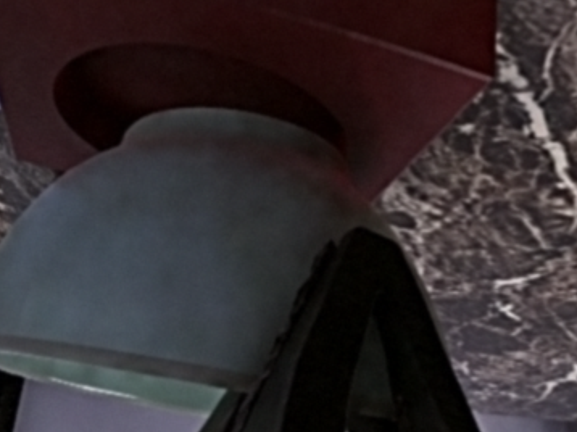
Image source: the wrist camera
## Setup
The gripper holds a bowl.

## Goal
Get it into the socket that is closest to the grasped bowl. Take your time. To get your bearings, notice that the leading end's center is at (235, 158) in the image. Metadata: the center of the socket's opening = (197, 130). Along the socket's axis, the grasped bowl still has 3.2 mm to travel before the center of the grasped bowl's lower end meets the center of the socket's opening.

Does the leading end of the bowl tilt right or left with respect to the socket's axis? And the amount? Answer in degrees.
Left, 3°

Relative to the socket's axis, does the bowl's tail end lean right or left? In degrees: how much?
Right, 3°

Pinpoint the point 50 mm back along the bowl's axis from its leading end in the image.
(205, 353)

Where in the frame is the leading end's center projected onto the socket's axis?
(194, 142)

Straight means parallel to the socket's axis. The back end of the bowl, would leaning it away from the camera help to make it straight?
No

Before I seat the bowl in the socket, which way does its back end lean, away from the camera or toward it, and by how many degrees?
Away from the camera, by 3 degrees.

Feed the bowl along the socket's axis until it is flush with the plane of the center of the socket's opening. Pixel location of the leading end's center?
(238, 147)

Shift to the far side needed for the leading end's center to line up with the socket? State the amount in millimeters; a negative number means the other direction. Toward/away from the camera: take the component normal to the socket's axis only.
-3.9

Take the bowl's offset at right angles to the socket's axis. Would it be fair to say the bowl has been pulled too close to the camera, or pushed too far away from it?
pushed

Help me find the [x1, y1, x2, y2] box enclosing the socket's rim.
[52, 42, 347, 194]
